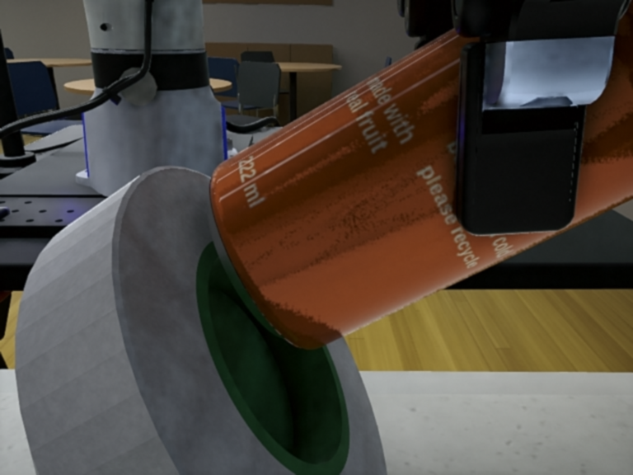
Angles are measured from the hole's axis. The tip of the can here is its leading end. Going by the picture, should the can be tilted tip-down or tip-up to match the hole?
tip-down
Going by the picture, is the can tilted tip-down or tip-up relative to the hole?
tip-up
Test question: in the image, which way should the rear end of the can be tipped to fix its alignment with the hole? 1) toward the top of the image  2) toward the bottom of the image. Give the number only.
1
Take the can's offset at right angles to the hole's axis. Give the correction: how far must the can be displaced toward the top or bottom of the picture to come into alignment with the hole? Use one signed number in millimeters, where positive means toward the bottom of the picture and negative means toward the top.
+25 mm
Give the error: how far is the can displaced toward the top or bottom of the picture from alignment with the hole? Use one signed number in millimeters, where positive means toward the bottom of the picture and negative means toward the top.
-25 mm
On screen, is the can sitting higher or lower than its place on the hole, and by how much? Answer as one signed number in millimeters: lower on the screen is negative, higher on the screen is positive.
+25 mm
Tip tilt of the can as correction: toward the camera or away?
As correction, the tip should be tilted 3° away from the camera.
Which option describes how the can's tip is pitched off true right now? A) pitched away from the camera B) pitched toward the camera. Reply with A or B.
B
